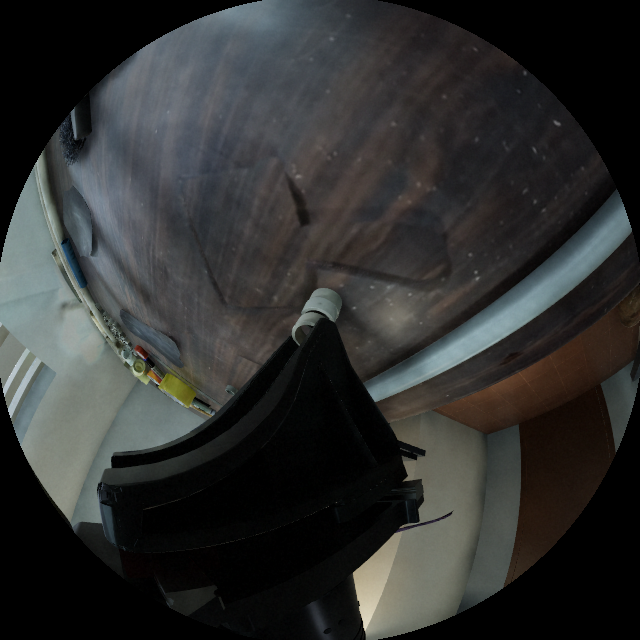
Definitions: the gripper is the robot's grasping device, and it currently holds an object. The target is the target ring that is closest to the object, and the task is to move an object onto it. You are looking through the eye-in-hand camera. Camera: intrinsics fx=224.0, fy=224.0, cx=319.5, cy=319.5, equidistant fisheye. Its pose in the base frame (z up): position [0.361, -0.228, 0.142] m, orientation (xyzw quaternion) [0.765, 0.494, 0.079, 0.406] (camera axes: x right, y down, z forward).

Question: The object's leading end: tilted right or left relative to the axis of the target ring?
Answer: Right
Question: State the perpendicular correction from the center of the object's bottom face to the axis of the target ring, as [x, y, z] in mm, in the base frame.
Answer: [-1.6, 1.4, 0.0]
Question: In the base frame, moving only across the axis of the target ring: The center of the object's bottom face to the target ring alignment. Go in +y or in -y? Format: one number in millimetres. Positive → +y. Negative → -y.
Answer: 1.4
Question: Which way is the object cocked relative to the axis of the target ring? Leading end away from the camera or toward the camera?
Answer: Away
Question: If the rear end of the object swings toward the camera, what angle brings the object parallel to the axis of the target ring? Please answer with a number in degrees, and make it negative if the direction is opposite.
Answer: -12.9
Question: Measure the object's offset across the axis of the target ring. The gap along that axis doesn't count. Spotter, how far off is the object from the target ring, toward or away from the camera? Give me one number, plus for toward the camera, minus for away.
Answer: -2.1 mm
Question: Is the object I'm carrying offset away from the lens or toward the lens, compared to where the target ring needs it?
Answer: It's offset away from the lens.
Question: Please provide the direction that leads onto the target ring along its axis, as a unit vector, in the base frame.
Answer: [0.00, 0.00, -1.00]
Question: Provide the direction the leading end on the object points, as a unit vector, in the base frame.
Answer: [0.20, -0.12, -0.97]
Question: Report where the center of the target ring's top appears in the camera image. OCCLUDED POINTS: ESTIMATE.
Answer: [316, 320]
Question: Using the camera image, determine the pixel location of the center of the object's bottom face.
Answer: [314, 327]
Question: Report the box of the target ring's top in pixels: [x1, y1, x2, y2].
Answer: [300, 307, 334, 332]
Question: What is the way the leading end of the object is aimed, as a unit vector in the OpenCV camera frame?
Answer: [0.27, -0.52, 0.81]
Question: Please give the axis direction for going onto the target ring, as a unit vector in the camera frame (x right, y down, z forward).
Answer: [0.28, -0.70, 0.66]
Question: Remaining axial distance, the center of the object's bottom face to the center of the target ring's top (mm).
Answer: 3.8 mm
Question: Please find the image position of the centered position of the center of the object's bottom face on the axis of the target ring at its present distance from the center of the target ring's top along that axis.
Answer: [315, 325]
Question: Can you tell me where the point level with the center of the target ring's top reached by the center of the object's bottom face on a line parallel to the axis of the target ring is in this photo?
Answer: [316, 322]
